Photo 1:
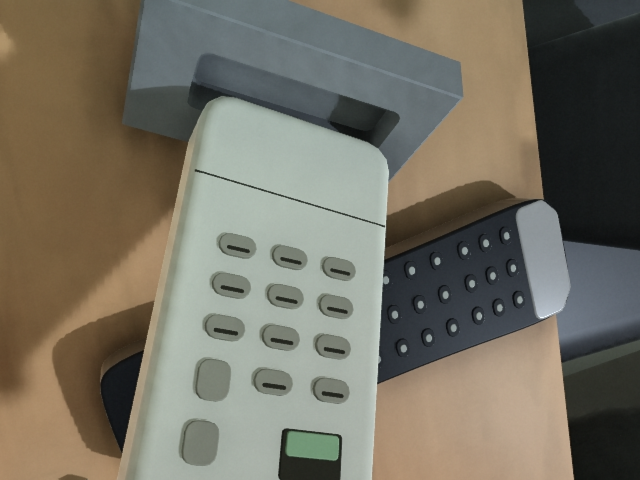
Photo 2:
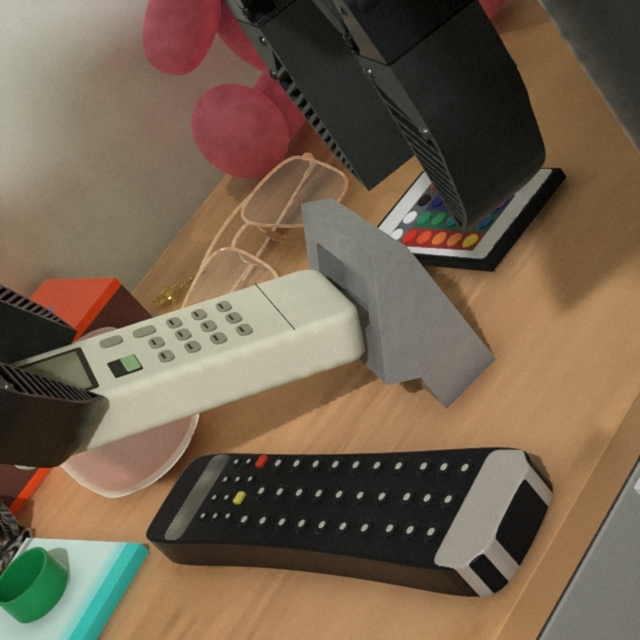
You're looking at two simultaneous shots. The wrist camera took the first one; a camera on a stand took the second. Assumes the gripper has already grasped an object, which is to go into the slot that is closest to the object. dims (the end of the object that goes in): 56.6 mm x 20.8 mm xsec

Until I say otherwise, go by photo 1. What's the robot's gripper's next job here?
Swing the object's back end 5.6° toward the camera, pivoting on its leading end. Roll it 2.8° counterclockwise, as seen from its back end. Shift the object 0.0086 m toward the camera. Then slide it straight in.
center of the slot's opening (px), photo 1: (294, 110)
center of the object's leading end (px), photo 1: (292, 134)
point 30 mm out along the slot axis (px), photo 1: (285, 197)
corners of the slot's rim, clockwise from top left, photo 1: (200, 49), (404, 114), (369, 159), (184, 105)
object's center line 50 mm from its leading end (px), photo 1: (272, 293)
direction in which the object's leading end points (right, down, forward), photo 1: [0.09, -0.91, 0.41]
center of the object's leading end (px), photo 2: (342, 308)
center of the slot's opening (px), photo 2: (342, 286)
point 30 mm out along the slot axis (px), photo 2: (270, 302)
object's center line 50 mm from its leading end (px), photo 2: (223, 348)
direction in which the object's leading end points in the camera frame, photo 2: [0.92, -0.31, 0.23]
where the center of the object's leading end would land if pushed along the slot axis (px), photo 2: (346, 307)
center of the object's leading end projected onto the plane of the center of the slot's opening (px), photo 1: (292, 129)
